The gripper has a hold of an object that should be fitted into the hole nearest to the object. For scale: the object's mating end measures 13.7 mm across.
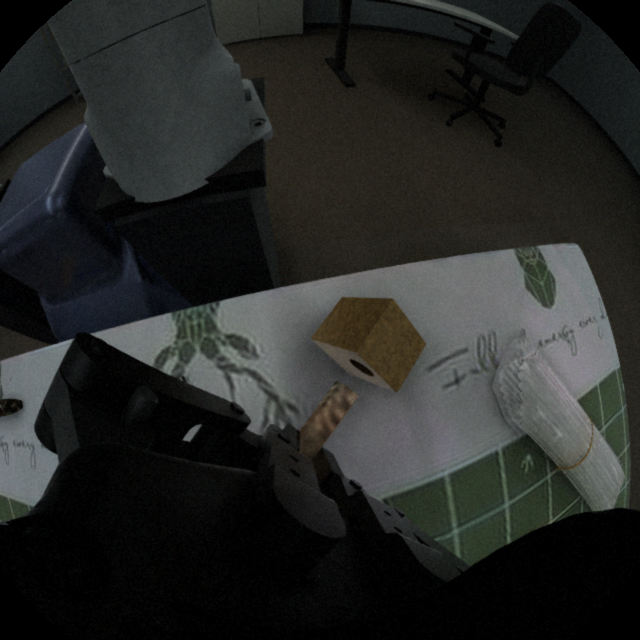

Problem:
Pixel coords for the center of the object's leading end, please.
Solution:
(347, 388)
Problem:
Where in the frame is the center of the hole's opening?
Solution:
(361, 368)
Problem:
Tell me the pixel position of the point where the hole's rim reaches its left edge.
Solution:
(349, 359)
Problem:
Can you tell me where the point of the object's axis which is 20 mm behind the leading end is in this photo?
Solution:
(323, 421)
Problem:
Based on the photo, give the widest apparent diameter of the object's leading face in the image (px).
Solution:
28
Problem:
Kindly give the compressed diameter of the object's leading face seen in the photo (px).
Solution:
4
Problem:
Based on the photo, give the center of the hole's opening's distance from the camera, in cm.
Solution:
14.4 cm
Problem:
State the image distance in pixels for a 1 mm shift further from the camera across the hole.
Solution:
0.4
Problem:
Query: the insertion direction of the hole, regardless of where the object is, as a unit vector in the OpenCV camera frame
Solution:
[0.59, -0.77, 0.26]
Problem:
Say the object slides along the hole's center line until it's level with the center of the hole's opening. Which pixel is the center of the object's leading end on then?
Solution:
(362, 366)
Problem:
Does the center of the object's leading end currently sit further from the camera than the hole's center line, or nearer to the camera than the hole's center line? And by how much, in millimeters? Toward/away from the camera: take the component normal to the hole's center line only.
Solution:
Can't tell exactly from this view: somewhere between 7.0 mm nearer and 4.0 mm further. A closer look or another angle would help.
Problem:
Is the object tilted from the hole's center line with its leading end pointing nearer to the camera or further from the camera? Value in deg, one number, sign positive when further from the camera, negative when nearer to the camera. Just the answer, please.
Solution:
0.4
